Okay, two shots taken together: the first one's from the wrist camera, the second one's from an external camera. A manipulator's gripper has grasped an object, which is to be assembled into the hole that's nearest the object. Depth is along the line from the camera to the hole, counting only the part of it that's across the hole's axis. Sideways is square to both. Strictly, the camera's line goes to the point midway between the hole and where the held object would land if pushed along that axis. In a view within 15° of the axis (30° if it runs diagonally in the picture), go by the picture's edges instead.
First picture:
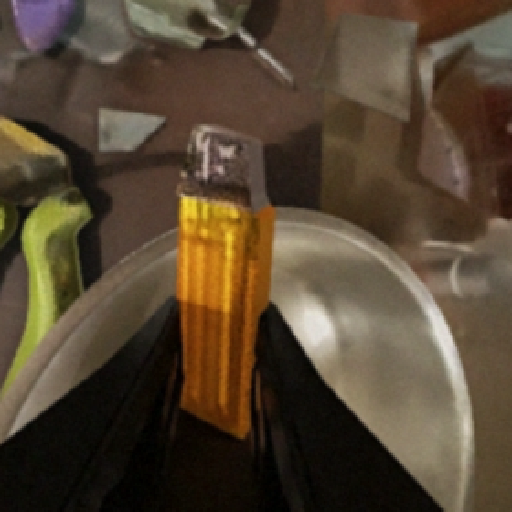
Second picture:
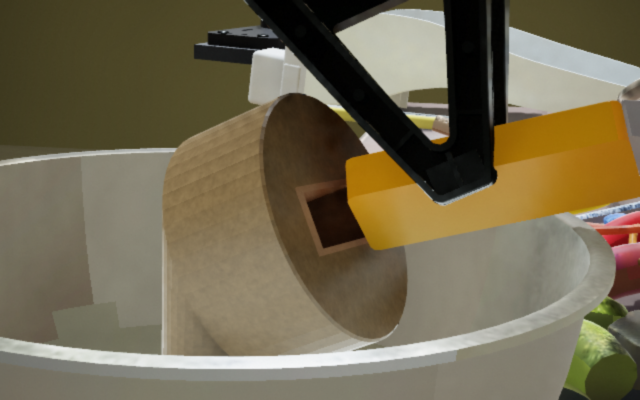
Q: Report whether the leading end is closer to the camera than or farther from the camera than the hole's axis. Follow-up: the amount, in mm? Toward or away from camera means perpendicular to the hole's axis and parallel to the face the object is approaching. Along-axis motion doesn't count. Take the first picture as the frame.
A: 2 mm closer
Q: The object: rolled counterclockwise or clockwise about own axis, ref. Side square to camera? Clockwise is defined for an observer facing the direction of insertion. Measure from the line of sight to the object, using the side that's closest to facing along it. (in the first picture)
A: Clockwise
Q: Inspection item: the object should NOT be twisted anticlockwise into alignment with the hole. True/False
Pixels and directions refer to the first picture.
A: False
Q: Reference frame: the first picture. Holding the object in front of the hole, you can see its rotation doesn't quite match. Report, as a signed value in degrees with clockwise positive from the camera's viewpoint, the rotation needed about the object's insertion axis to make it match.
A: -34 degrees
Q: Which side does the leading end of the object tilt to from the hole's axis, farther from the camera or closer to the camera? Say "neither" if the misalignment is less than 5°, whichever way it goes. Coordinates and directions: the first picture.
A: neither
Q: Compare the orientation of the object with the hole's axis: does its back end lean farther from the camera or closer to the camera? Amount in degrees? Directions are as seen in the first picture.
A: 1° farther
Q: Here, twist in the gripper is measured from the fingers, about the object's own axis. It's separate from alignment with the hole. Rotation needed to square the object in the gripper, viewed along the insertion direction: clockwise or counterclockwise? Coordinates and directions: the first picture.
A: Counterclockwise
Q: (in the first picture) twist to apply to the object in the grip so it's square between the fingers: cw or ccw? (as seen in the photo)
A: ccw
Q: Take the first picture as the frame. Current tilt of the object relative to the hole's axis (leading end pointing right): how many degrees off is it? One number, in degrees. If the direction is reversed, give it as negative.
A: 14
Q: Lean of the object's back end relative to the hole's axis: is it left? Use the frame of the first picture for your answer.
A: Yes
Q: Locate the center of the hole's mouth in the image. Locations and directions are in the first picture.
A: [222, 415]
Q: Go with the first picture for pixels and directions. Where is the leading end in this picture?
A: [214, 407]
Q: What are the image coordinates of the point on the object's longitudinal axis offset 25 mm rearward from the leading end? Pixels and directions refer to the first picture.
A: [221, 331]
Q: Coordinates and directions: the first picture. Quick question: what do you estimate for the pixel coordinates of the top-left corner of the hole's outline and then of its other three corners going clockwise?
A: [180, 387], [259, 399], [267, 446], [177, 434]
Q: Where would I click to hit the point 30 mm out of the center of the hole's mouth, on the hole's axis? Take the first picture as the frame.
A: [255, 338]
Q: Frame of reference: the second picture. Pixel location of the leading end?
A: [356, 207]
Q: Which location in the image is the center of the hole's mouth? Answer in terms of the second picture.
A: [339, 214]
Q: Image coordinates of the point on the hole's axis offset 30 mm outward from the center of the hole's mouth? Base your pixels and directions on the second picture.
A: [454, 169]
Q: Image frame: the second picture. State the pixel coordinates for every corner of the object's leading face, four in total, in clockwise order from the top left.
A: [339, 162], [370, 212], [373, 251], [341, 202]
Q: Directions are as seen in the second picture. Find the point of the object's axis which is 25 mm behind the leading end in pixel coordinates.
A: [461, 183]
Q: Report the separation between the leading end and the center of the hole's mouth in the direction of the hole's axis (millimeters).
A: 3
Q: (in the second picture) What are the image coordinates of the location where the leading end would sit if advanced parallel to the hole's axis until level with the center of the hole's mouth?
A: [346, 212]
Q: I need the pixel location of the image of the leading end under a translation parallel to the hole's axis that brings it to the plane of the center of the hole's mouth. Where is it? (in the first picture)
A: [211, 415]
